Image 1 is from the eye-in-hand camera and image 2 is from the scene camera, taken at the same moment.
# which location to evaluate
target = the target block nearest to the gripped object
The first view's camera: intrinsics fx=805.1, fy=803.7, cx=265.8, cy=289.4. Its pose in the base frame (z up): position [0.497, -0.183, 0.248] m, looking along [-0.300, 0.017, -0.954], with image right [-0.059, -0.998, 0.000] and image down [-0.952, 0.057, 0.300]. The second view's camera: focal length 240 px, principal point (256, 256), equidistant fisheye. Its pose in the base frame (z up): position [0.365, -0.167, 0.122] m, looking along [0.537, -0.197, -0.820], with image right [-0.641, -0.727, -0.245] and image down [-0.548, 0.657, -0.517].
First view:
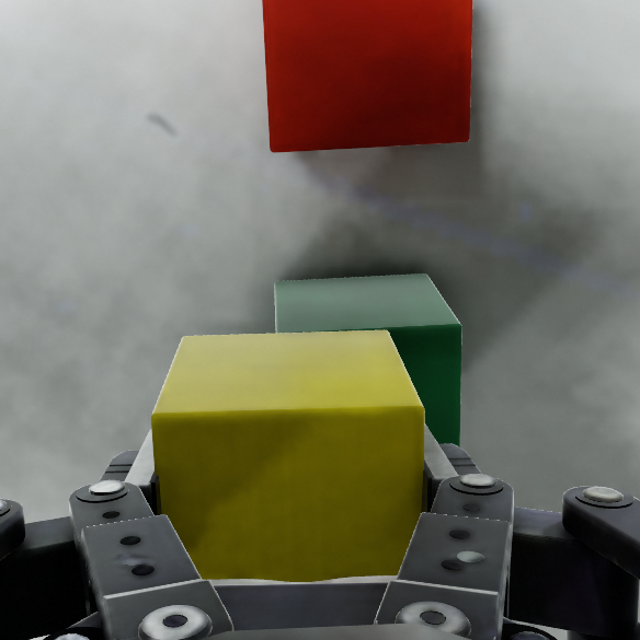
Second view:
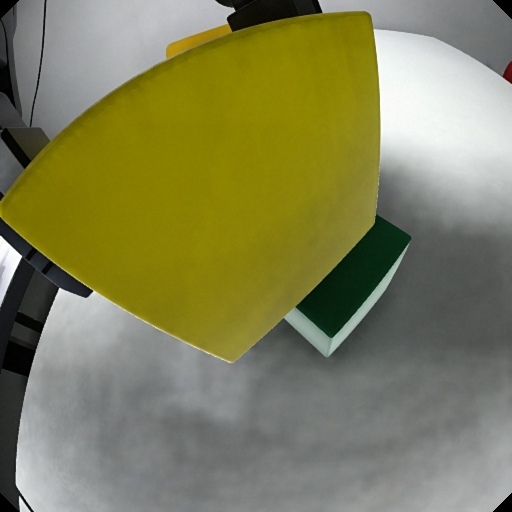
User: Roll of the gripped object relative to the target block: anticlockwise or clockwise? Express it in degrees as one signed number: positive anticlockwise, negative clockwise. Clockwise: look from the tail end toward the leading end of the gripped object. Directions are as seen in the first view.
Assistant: -1
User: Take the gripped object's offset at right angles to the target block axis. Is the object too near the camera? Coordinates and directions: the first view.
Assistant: Yes
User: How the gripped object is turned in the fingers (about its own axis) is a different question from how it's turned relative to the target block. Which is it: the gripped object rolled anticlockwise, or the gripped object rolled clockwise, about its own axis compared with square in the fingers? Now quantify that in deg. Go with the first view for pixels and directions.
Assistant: 0°
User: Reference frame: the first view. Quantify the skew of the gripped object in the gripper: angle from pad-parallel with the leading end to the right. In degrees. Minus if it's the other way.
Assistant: 0
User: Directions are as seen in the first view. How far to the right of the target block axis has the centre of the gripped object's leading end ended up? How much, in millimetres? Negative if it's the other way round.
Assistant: -22
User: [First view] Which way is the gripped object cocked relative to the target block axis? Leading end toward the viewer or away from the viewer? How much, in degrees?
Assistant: Away, 4°
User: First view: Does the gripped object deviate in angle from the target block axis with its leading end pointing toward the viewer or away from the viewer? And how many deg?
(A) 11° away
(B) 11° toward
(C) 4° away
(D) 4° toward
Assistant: C
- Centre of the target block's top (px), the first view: (370, 414)
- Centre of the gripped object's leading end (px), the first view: (287, 428)
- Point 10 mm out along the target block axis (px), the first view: (375, 431)
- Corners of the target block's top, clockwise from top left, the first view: (275, 333), (463, 324), (460, 489), (284, 498)
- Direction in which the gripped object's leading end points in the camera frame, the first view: [0.01, -0.24, 0.97]
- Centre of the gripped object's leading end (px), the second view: (249, 237)
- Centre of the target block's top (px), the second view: (324, 242)
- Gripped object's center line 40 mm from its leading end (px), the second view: (179, 105)
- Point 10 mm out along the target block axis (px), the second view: (324, 225)
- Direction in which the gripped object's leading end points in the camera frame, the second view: [0.29, 0.55, 0.78]
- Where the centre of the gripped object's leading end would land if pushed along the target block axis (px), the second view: (265, 272)
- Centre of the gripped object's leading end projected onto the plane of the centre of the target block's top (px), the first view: (285, 391)
